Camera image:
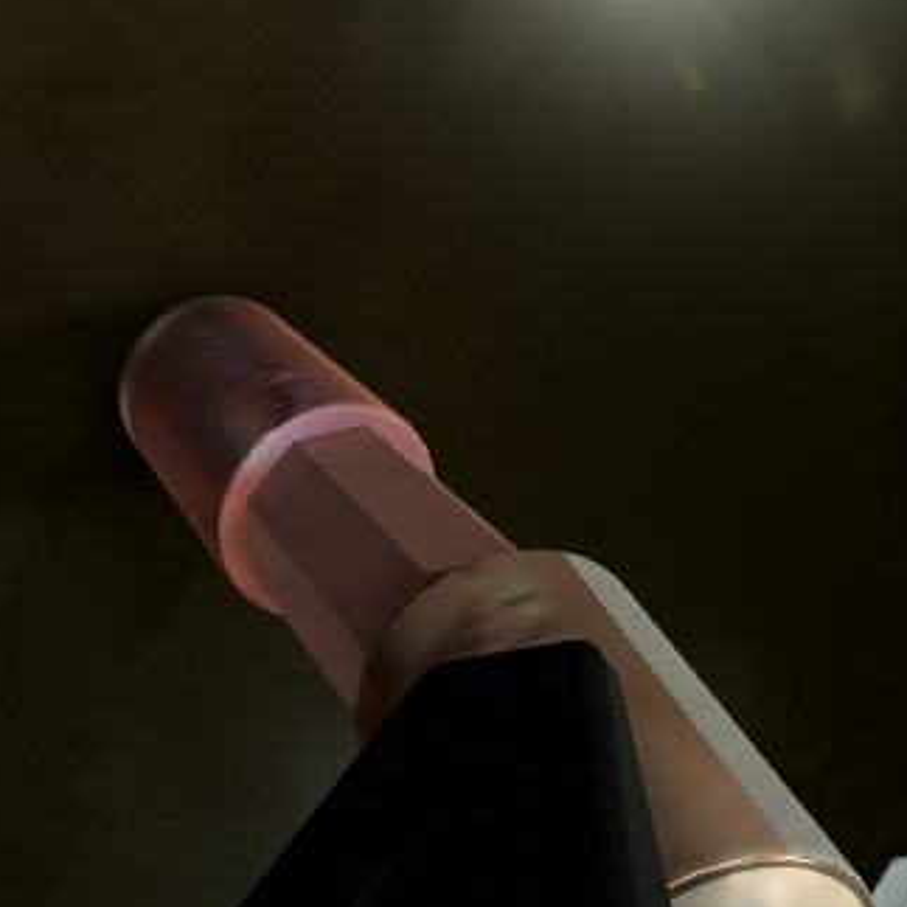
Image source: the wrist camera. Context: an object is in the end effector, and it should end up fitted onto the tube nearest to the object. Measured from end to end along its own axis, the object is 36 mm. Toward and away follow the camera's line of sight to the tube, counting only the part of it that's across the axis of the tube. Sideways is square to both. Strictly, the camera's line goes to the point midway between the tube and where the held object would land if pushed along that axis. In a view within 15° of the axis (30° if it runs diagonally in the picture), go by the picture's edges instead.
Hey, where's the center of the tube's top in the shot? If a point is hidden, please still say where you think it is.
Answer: (472, 661)
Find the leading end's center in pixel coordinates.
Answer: (502, 681)
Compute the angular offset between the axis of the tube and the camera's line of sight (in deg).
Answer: 42°
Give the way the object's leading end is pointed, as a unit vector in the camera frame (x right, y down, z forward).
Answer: [-0.39, -0.34, 0.86]
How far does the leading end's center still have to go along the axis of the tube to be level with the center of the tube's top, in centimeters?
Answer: 0.44 cm
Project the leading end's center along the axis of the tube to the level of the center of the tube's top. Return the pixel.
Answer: (478, 655)
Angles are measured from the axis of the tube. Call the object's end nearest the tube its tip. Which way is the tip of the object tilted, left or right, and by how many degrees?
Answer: Right, 9 degrees
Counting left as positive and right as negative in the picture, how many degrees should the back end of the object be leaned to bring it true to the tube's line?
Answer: -9°
